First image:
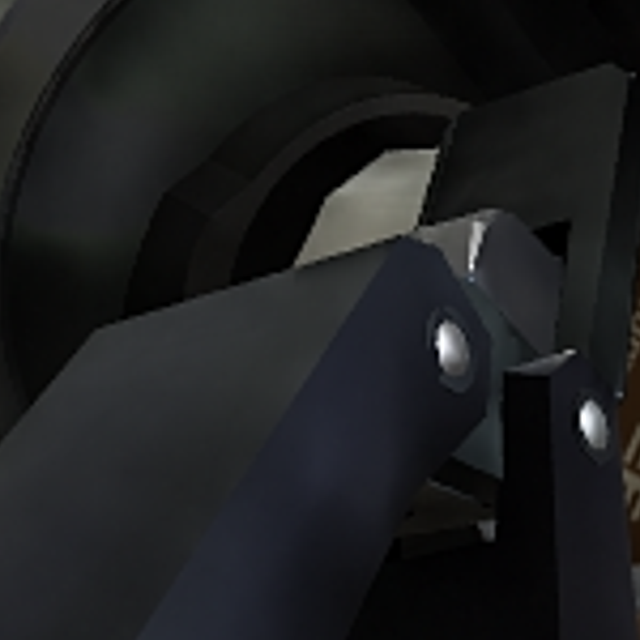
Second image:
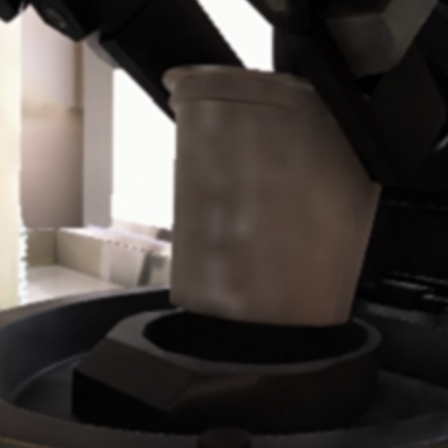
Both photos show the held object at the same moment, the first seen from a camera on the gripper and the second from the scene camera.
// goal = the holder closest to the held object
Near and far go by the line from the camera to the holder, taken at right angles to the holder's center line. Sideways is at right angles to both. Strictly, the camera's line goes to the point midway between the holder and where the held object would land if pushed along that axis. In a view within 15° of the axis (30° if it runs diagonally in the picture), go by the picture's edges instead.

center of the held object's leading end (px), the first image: (411, 295)
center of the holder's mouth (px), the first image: (395, 290)
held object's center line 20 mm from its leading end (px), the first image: (510, 323)
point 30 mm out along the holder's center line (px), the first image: (523, 364)
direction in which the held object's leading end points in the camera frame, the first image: [-0.64, -0.10, 0.76]
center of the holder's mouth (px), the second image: (261, 331)
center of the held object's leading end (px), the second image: (262, 312)
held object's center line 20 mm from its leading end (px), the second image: (275, 218)
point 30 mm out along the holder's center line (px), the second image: (267, 190)
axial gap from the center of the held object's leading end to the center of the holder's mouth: 4 mm
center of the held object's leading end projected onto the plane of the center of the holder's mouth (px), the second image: (261, 331)
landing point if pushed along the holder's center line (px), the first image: (396, 286)
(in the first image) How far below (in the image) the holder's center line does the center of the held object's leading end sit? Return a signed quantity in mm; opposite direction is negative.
0
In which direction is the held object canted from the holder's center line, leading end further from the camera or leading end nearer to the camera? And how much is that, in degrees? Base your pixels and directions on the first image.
1° nearer
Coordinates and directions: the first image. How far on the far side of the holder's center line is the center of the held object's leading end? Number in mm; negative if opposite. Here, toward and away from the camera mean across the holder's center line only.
0
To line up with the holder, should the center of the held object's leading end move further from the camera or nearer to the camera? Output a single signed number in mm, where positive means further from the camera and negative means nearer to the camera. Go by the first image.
0
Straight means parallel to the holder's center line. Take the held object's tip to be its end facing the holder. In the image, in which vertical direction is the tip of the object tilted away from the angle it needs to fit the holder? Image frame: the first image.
Down
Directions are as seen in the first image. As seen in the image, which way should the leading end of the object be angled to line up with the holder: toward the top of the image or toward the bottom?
top
